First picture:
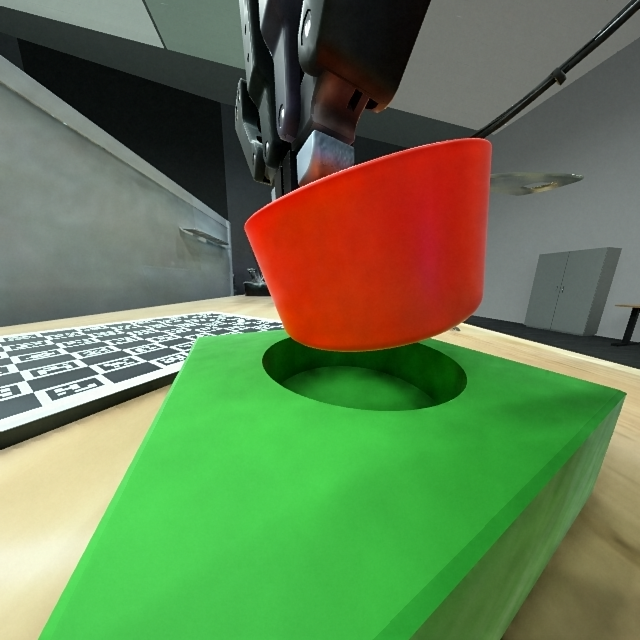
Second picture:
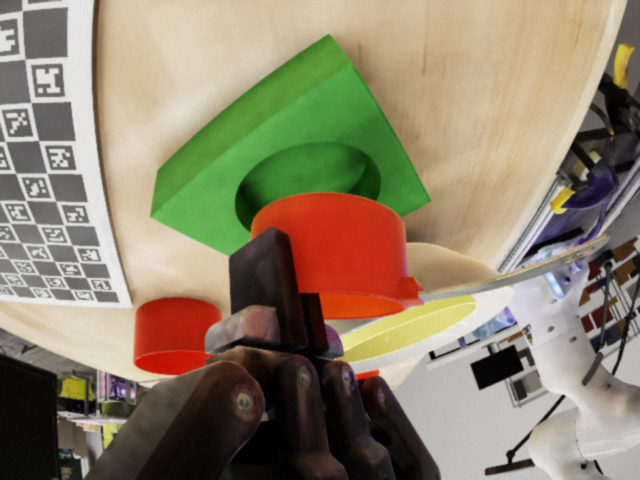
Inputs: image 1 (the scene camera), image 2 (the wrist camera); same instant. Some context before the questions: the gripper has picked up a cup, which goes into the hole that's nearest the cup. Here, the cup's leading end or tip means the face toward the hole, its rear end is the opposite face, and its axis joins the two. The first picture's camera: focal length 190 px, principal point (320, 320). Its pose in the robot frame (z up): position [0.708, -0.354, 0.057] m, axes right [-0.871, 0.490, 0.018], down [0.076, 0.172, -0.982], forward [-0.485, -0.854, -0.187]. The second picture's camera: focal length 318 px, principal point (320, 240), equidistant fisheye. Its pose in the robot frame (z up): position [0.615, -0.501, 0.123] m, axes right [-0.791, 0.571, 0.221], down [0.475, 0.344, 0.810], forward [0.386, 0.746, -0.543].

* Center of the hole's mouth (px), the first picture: (355, 352)
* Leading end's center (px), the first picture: (369, 307)
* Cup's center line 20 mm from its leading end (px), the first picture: (359, 249)
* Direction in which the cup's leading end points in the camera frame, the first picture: [0.25, 0.90, 0.36]
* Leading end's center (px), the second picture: (328, 227)
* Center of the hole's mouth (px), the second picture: (310, 200)
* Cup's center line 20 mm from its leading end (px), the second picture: (327, 274)
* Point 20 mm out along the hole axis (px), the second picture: (320, 237)
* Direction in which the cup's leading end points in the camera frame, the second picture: [0.03, -0.93, 0.37]
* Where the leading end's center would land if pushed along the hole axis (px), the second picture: (319, 196)
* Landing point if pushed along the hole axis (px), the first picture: (366, 351)
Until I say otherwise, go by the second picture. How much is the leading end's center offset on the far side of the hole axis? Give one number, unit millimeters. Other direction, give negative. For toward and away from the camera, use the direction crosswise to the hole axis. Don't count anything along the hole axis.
-0.8
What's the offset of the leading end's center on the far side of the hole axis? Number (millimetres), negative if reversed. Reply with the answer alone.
-0.8
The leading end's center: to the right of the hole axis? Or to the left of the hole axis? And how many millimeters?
4.4 mm right
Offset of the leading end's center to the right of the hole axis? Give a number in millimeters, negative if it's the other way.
+4.4
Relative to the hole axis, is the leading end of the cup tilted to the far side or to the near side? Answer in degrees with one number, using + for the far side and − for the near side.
-10
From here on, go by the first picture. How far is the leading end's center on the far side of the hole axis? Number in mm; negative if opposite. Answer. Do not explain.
+2.0
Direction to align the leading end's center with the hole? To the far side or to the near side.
Near side
